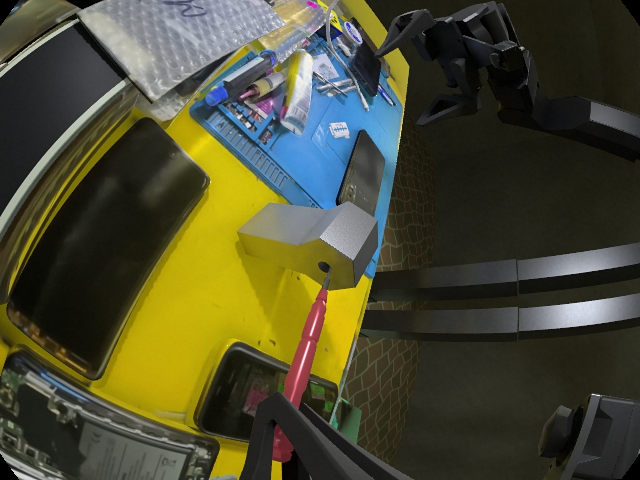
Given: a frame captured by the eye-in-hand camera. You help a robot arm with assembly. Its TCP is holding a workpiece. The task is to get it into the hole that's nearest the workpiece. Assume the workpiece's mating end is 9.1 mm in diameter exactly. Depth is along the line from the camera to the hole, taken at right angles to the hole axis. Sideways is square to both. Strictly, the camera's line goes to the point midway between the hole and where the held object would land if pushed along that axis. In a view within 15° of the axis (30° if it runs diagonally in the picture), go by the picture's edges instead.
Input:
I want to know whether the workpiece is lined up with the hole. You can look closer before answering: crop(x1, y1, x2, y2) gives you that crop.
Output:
crop(270, 220, 370, 320)
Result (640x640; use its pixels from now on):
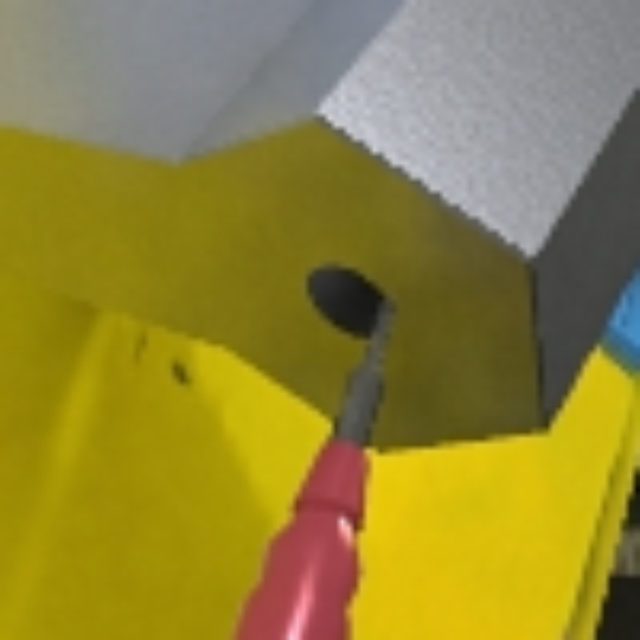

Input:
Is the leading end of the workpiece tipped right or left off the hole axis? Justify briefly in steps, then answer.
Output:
Leading end at (391, 295)
30 mm back along its center line: (318, 544)
If it were straight, that would be at (242, 509)
The difference has a component of 81.6 px right
At about 10.88 px/mm, that's 81.6 / 10.88 = 7.5 mm
Its rear end leans asin(7.5 / 30) = 14° that way, so its leading end points left
=> left

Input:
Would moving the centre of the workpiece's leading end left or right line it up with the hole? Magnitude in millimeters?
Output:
3.1 mm left

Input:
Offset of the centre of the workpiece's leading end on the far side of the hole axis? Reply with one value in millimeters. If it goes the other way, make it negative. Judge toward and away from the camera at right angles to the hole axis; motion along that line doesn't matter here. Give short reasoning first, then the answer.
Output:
Leading end at (391, 295), hole at (349, 302)
Gap along the axis ≈ 2.6 mm
Pushed straight in, it lands at (402, 279)
Its miss has a component of 49.2 px to the near side
Scale that way ≈ 5.71 px/mm
Offset = 49.2 / 5.71 = 8.6 mm
=> -8.6
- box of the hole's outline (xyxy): [306, 264, 393, 339]
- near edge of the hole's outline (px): (366, 277)
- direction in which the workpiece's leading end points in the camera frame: [0.25, -0.70, 0.67]
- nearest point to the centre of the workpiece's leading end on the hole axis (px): (338, 318)
